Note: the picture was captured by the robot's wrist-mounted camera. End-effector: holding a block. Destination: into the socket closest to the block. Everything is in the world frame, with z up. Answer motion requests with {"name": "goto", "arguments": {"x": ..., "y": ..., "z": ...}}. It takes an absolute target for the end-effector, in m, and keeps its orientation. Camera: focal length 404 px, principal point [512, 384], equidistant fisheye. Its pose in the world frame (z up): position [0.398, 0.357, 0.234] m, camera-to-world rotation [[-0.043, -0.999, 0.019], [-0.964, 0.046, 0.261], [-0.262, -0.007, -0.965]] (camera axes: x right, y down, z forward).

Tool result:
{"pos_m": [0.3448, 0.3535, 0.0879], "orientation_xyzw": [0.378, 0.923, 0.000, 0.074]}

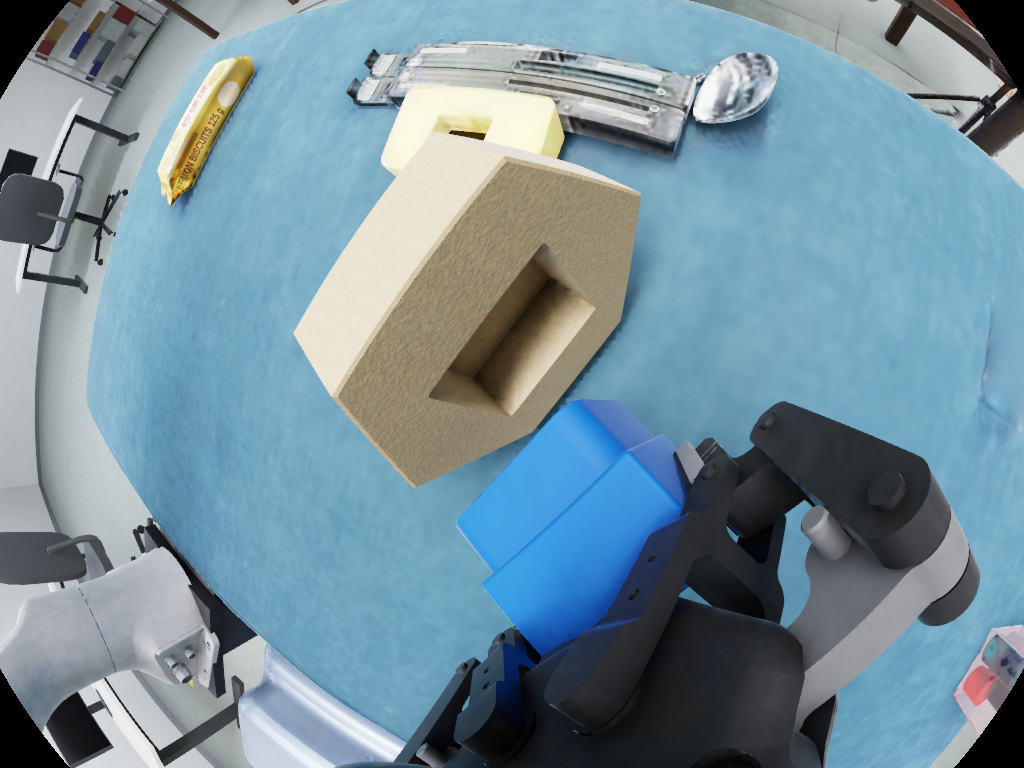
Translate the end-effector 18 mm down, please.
{"name": "goto", "arguments": {"x": 0.3448, "y": 0.3535, "z": 0.0699}}
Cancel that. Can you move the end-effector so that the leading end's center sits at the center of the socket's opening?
{"name": "goto", "arguments": {"x": 0.3875, "y": 0.3631, "z": 0.0701}}
